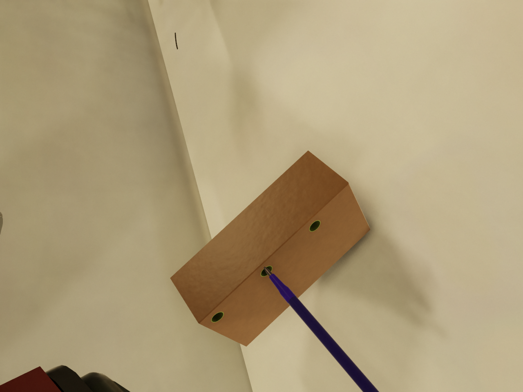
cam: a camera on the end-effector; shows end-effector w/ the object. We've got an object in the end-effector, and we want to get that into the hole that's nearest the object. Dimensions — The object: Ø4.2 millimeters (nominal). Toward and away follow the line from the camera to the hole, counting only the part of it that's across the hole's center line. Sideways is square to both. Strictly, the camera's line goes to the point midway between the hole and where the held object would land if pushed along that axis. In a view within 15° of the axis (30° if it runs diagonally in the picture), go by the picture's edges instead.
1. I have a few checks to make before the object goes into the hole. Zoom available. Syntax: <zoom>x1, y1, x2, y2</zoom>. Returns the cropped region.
<zoom>220, 220, 320, 320</zoom>
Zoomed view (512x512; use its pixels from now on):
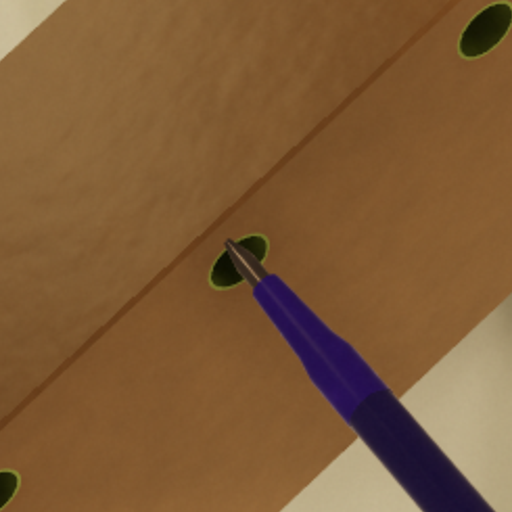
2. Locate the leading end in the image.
(227, 241)
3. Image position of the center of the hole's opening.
(239, 261)
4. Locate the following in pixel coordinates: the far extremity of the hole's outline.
(250, 274)
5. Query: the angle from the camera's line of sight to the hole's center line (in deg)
59
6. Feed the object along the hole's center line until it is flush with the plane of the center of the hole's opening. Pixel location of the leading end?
(204, 214)
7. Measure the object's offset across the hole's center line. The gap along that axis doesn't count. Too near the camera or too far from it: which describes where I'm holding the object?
Too near the camera.
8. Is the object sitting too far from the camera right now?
No
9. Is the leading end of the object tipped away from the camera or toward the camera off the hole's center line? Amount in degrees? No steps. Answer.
1 degree away
